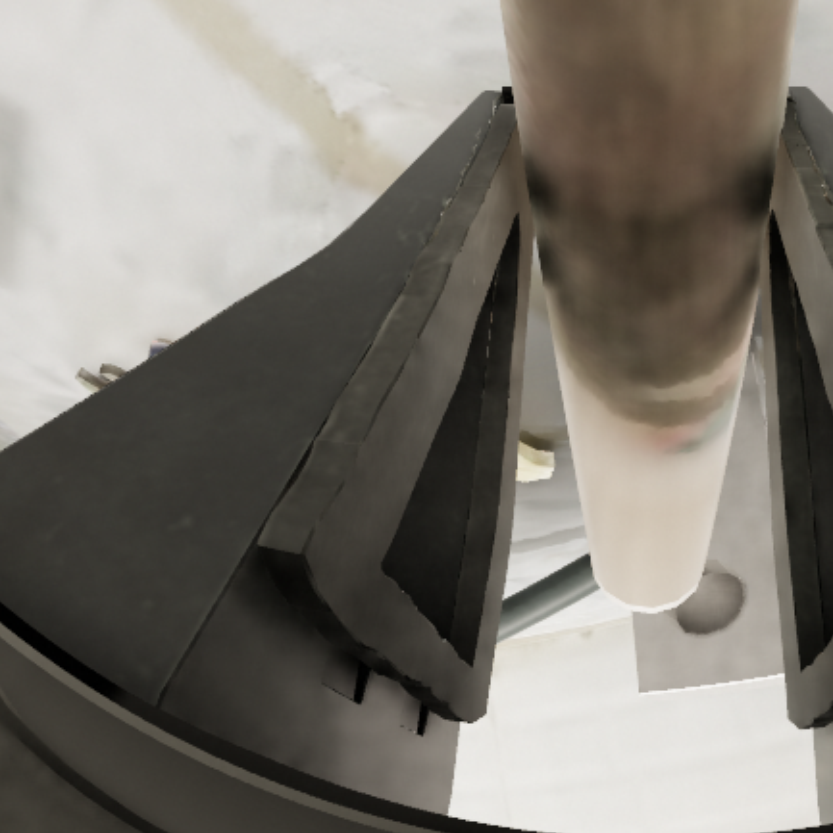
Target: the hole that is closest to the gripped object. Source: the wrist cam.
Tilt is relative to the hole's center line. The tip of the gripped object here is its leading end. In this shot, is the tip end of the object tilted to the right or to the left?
It's tilted to the left.
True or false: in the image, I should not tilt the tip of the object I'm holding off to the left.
True
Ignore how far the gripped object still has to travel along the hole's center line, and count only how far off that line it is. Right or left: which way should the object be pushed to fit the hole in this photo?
It should be pushed to the left.
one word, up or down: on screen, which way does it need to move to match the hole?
up
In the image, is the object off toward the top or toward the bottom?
Bottom
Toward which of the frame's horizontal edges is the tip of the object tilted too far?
Toward the bottom edge
